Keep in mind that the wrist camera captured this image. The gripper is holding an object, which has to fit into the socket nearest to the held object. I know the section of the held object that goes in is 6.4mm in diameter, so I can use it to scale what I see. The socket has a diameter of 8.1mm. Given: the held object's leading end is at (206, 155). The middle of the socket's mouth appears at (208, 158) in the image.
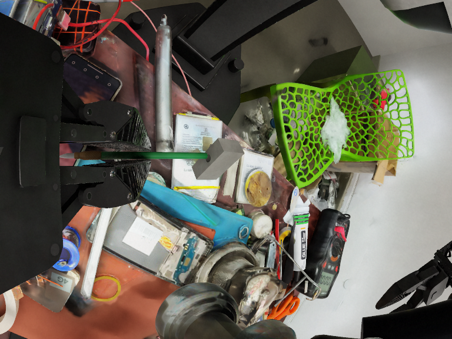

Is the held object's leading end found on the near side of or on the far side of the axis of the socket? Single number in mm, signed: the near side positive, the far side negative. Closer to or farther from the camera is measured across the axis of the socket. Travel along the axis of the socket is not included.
-2

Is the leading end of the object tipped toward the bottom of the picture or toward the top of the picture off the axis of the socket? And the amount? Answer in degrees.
Up, 3°

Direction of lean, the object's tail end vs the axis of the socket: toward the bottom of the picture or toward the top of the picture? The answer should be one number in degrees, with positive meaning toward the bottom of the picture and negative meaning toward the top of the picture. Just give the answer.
3

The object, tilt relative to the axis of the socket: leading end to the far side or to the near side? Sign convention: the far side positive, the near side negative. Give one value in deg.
0

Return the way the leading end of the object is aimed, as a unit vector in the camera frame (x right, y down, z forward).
[0.71, -0.03, 0.70]

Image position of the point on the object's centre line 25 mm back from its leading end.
(186, 155)

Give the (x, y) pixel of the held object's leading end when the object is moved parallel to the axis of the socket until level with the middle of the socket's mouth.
(207, 155)
